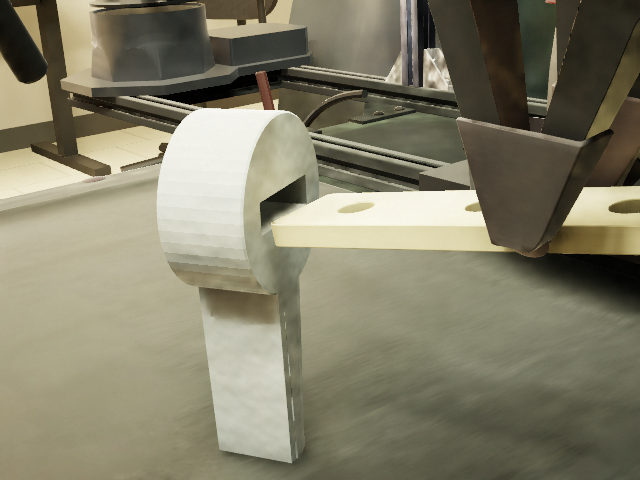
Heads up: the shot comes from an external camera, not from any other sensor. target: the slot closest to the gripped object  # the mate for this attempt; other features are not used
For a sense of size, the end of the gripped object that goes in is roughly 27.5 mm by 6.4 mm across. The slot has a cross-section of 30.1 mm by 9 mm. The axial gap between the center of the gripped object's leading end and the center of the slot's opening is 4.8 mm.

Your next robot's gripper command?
Swing the gripped object's tail end 4° toward the bottom of the picture and 15° further from the camera, pivoting on its leading end. Move the gripped object 4.0 mm toward the top of the picture. Then guide it straight in.
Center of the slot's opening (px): (284, 203)
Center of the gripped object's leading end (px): (300, 219)
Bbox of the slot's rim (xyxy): [259, 174, 306, 236]
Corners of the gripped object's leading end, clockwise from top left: (267, 223), (325, 193), (330, 215), (272, 246)
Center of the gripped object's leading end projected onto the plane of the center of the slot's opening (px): (284, 218)
